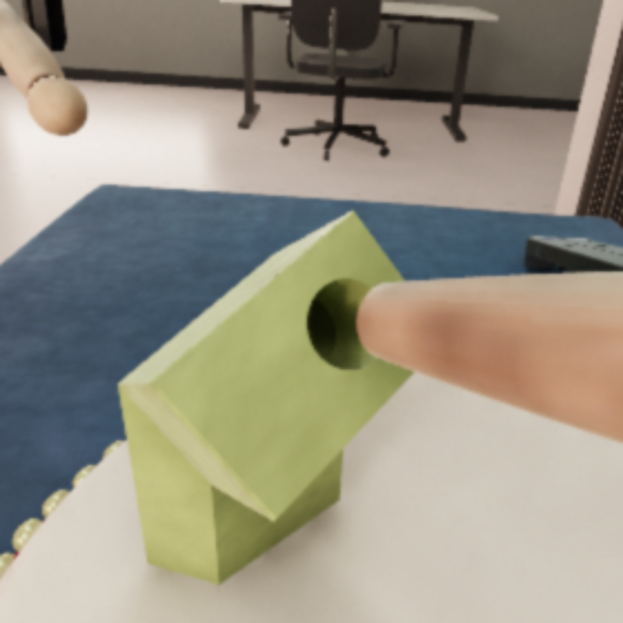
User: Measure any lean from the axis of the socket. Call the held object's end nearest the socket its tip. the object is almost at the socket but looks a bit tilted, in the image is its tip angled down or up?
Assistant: its tip is angled up.

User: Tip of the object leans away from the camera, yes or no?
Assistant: No
